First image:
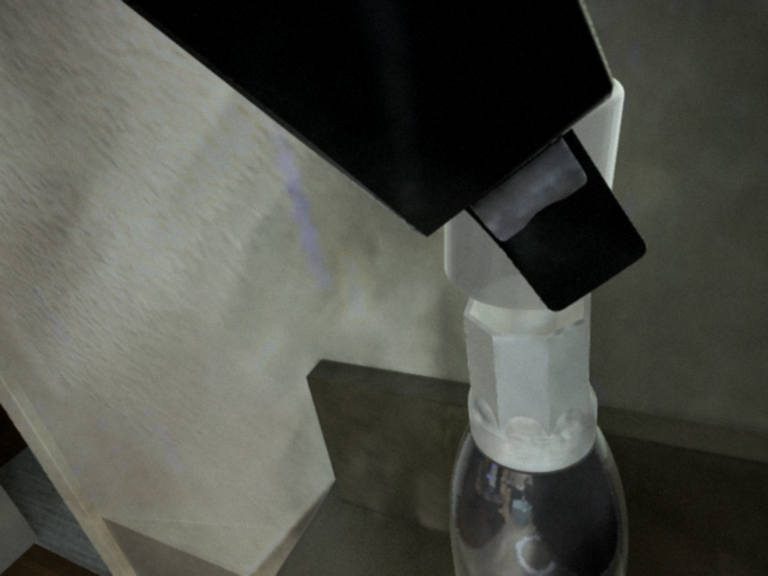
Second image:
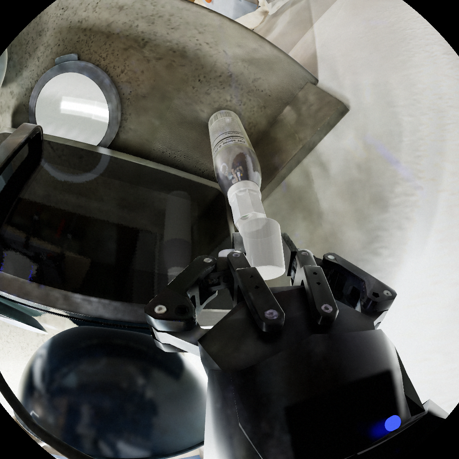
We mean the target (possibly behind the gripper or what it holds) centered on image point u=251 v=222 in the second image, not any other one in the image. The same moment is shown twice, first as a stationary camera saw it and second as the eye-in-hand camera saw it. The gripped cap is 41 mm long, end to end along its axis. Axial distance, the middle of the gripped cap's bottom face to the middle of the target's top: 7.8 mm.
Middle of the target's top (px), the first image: (526, 303)
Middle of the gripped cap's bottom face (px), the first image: (520, 263)
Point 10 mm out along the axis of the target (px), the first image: (525, 266)
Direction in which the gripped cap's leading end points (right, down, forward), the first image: [0.09, 0.81, 0.57]
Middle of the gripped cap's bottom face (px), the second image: (259, 229)
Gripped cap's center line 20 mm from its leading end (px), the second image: (261, 250)
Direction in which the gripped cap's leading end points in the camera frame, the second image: [-0.02, -0.84, 0.54]
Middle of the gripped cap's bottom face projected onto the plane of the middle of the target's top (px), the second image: (257, 222)
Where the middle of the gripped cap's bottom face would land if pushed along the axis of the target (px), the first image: (521, 292)
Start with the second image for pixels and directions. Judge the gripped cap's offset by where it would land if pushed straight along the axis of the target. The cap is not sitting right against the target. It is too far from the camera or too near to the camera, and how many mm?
Too far from the camera, by 2.1 mm.
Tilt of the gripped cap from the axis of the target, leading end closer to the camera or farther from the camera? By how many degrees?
1° closer
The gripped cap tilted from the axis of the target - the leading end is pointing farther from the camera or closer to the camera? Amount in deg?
1° closer
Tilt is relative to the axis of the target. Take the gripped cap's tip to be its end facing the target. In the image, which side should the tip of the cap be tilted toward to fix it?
Left
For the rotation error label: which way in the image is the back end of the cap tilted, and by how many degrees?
Left, 7°
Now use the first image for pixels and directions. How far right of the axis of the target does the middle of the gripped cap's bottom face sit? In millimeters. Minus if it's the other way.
-1.1
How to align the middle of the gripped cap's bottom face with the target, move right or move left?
Right
